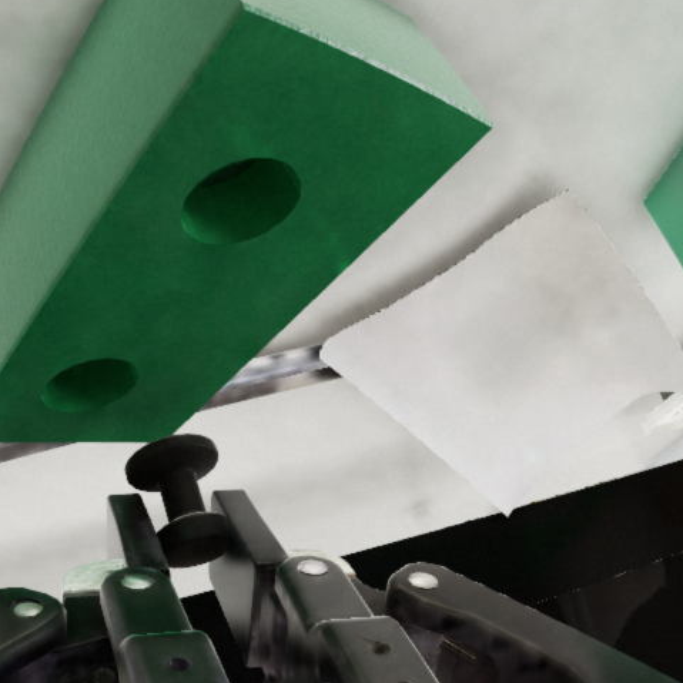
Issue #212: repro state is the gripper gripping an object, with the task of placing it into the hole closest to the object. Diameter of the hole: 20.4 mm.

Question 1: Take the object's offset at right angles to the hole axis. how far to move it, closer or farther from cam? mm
closer, 9.9 mm

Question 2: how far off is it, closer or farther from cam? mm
farther, 9.9 mm

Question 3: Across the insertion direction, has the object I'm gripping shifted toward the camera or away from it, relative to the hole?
It has shifted away from the camera.

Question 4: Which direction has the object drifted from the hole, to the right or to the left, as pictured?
It has drifted to the right.

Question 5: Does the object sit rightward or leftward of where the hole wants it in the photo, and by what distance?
Rightward, 11.4 mm

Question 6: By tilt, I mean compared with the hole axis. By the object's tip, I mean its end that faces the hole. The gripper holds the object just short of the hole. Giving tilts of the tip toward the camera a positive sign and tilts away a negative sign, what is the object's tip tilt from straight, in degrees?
-4.2°

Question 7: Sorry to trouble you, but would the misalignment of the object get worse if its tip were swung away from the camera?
Yes

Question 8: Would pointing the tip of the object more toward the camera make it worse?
No
